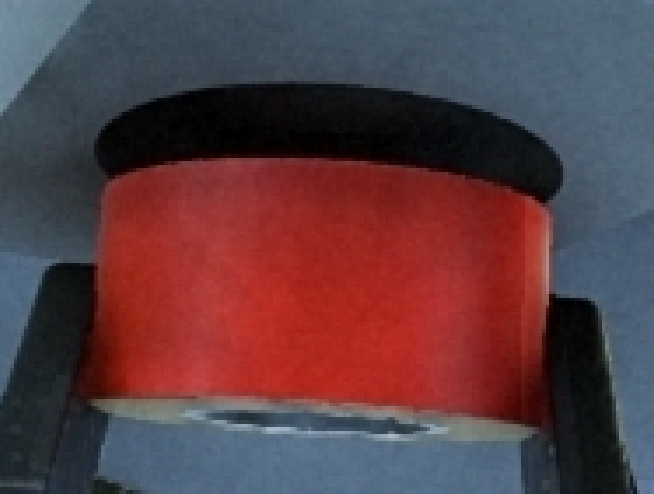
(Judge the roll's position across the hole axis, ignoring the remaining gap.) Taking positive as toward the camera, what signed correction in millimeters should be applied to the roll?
+5.2 mm
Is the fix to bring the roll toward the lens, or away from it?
Toward the lens, 5.2 mm.
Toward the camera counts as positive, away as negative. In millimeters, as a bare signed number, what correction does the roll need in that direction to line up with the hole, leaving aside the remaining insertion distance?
5.2
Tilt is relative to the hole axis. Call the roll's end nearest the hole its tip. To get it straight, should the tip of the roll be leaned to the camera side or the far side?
Lean it 6.3° to the far side.
